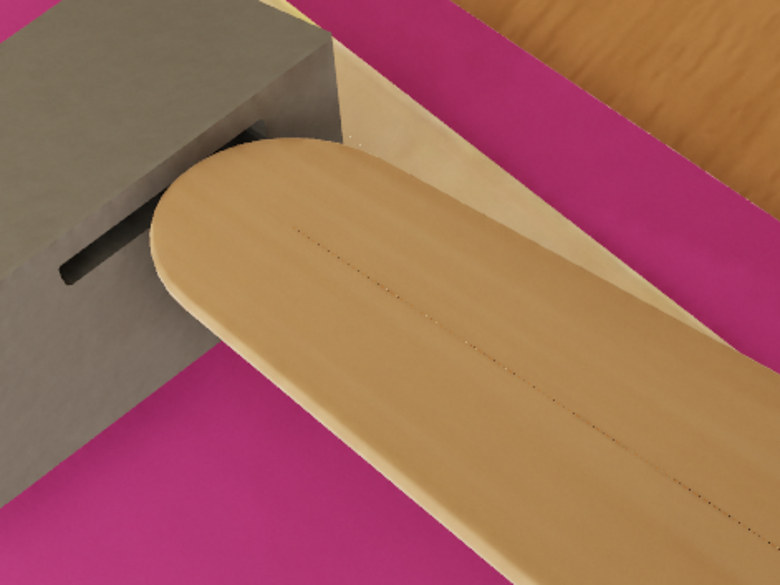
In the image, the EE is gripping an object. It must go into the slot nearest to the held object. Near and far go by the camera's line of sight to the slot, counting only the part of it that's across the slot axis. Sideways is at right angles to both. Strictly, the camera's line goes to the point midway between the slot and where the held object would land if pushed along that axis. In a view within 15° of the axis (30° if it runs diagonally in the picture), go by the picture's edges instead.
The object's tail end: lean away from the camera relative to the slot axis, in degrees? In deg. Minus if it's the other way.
6

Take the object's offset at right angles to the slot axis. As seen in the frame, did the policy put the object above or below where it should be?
Above

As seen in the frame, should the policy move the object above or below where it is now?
Below

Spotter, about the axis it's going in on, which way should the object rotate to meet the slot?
Counterclockwise

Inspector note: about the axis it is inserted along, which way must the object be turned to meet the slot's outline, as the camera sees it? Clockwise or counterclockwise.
counterclockwise
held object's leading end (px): (195, 168)
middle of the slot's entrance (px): (165, 202)
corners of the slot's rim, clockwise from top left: (56, 268), (263, 115), (268, 139), (67, 288)
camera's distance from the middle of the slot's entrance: 8.9 cm
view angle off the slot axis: 50°
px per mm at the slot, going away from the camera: 6.0
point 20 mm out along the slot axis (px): (300, 309)
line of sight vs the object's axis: 56°
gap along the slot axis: 1.3 mm
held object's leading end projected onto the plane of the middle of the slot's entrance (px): (187, 162)
